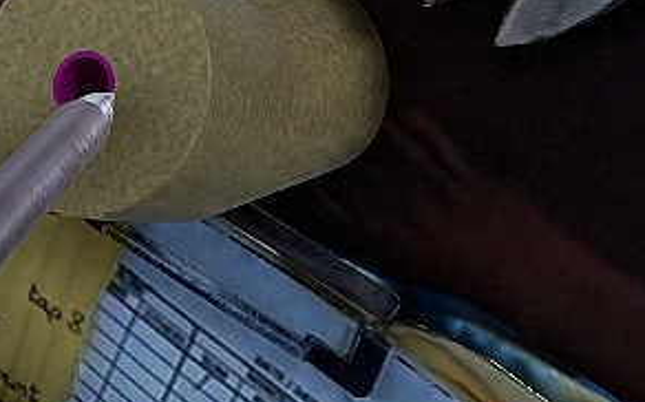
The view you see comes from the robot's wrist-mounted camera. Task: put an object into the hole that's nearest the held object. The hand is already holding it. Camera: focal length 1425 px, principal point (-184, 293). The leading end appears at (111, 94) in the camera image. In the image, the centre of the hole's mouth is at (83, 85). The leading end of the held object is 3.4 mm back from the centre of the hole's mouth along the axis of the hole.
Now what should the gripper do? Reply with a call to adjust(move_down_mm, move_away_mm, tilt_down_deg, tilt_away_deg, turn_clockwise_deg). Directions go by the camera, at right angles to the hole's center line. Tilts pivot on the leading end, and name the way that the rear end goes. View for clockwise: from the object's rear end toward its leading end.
adjust(-0.7, 7.9, -18, 17, 0)
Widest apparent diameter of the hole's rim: 57 px
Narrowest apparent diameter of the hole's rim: 49 px
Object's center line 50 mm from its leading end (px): (29, 183)
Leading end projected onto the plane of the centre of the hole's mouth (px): (120, 96)
